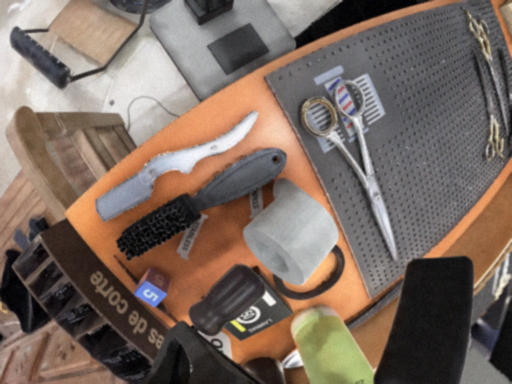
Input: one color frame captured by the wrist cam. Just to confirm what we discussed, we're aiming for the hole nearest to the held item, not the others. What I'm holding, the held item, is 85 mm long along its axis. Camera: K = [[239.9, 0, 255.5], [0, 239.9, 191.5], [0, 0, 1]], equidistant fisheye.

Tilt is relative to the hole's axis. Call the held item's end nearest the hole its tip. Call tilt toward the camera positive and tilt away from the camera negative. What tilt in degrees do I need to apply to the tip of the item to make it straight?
-11°
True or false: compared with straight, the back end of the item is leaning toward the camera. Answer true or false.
false
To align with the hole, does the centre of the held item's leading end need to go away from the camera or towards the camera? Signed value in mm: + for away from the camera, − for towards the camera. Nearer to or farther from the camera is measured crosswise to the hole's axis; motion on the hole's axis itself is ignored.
0
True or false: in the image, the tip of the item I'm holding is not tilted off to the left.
True
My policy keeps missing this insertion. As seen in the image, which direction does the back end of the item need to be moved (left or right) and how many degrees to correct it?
Right, 2 degrees
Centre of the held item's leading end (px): (255, 273)
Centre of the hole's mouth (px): (272, 258)
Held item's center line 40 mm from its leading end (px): (206, 318)
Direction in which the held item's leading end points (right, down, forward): [0.72, -0.64, 0.27]
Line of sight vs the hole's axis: 72°
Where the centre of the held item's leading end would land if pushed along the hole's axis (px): (271, 257)
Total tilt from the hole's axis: 11°
